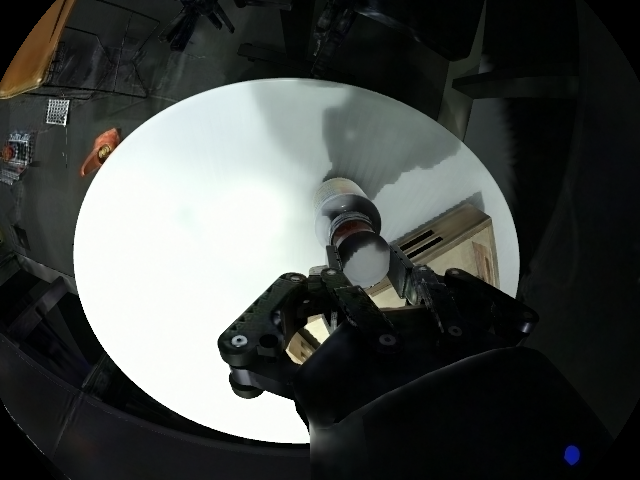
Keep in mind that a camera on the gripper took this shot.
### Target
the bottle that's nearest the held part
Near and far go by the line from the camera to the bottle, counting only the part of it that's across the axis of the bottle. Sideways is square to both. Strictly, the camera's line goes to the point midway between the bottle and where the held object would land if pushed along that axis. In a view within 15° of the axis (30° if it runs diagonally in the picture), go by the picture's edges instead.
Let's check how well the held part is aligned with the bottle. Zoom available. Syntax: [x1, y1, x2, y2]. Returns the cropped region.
[290, 190, 410, 310]
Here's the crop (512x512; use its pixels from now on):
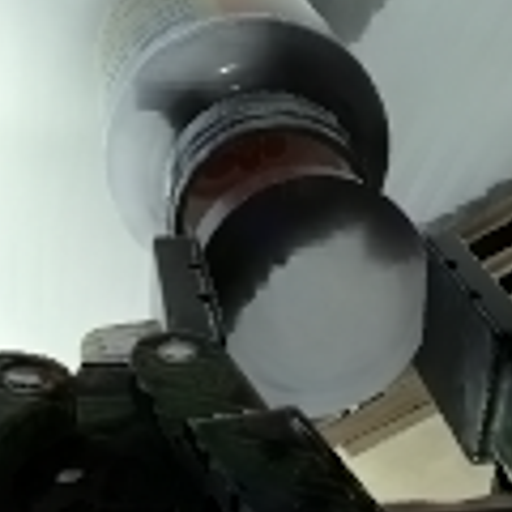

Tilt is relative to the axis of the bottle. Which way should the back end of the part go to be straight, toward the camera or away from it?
Away from the camera, by 16°.
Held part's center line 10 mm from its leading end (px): [313, 298]

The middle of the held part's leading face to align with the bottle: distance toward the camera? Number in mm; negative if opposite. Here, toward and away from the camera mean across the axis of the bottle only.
7.8
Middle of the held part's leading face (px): [300, 284]
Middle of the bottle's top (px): [275, 219]
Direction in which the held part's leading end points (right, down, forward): [-0.05, -0.15, 0.99]

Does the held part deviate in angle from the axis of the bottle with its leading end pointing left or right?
Left
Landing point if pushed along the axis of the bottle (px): [289, 256]
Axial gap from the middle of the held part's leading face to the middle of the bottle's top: 9.6 mm
